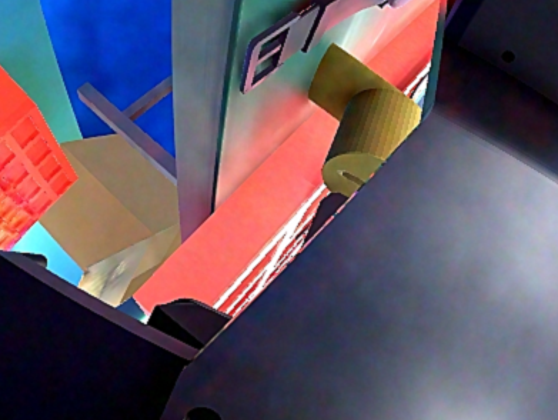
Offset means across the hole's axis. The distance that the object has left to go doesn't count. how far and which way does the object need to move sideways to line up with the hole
4 mm right
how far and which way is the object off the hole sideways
4 mm left
